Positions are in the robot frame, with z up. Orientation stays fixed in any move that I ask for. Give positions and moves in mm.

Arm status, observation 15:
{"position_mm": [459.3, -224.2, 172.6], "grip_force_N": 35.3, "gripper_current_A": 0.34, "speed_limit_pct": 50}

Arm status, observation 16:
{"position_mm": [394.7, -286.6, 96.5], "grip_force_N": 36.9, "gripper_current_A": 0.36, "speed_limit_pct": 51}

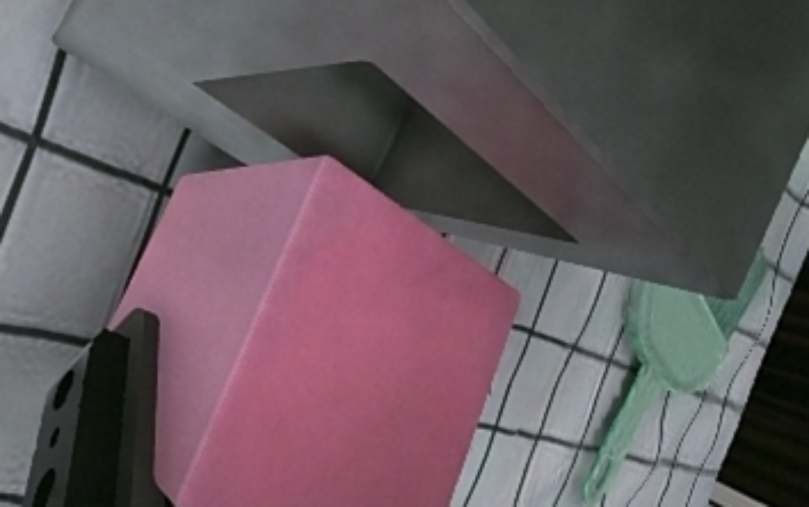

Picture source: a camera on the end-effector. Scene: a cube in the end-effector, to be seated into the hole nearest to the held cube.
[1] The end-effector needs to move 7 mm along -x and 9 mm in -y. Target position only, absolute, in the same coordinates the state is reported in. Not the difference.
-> [387.7, -295.6, 96.5]
